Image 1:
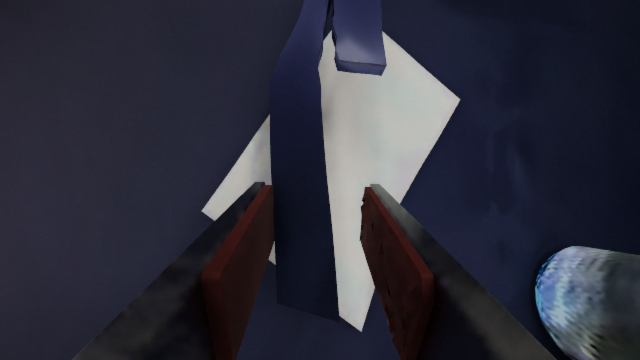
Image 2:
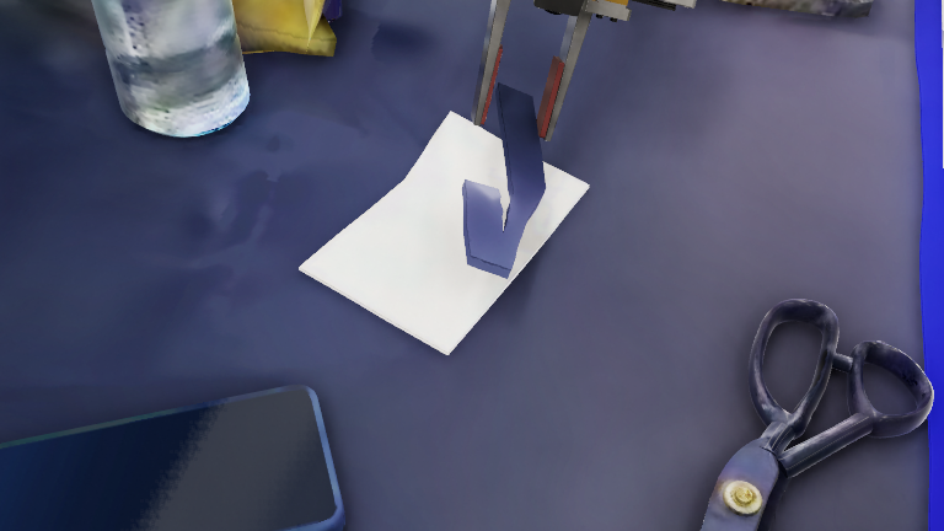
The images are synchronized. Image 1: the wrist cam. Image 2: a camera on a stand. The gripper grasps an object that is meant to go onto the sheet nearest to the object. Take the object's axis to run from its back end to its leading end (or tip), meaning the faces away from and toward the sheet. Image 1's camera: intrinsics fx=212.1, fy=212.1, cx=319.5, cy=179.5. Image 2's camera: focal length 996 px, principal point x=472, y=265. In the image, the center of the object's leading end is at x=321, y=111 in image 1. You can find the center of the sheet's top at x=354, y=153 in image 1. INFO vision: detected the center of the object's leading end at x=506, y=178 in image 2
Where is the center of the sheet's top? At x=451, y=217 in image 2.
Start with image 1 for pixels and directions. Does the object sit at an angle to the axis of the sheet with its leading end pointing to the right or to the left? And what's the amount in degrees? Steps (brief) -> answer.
Leading end at x=321, y=111
10 mm back along its center line: x=321, y=99
If it were straight, that would be at x=327, y=100
The difference has a component of 6.1 px to the left
At about 2.74 px/mm, that's 6.1 / 2.74 = 2.2 mm
Its back end leans asin(2.2 / 10) = 13° that way, so its leading end points to the right
Final answer: 13° right

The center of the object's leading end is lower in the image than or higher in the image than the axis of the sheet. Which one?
higher

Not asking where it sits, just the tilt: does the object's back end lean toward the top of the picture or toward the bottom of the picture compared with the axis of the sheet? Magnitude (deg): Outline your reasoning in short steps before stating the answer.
Leading end at x=321, y=111
10 mm back along its center line: x=321, y=99
If it were straight, that would be at x=327, y=100
The difference has a component of 0.2 px toward the top of the picture
At about 2.68 px/mm, that's 0.2 / 2.68 = 0.1 mm
Its back end leans asin(0.1 / 10) = 1° that way, so its leading end points toward the bottom of the picture
Final answer: 1° up

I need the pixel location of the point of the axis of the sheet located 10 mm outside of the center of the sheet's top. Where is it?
x=360, y=149

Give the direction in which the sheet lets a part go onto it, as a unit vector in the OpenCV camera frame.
[-0.22, 0.10, 0.97]

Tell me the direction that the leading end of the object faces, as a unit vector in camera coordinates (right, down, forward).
[0.00, 0.11, 0.99]

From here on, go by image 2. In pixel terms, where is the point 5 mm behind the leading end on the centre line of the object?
x=509, y=171

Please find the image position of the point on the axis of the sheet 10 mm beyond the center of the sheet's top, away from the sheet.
x=451, y=204

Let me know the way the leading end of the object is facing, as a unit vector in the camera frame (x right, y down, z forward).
[-0.27, 0.67, 0.70]

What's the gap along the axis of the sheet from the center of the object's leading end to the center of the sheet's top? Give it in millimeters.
37.1 mm

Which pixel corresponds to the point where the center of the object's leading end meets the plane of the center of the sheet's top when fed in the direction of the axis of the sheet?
x=502, y=228

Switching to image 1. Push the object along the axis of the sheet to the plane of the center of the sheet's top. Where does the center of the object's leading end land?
x=306, y=138
